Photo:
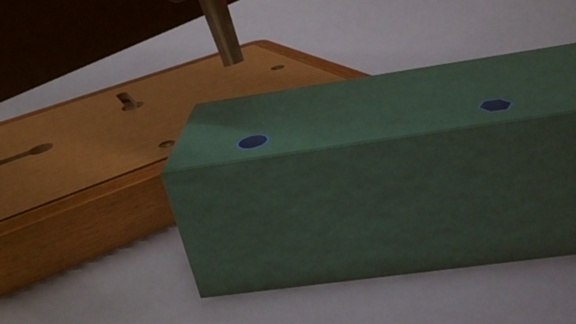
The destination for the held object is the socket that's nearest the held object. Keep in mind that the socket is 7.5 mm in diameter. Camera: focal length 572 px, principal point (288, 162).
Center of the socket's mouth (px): (252, 141)
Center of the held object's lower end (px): (234, 63)
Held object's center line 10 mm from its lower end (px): (220, 22)
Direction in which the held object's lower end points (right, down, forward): [0.30, 0.91, 0.27]
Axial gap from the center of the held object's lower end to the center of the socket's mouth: 20.9 mm
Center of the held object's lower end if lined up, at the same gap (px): (234, 63)
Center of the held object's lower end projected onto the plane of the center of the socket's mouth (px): (252, 141)
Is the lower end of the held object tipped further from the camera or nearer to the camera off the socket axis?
Nearer
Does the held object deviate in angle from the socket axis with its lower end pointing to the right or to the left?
Right
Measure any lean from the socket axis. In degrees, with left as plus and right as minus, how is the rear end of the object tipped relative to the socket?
+6°
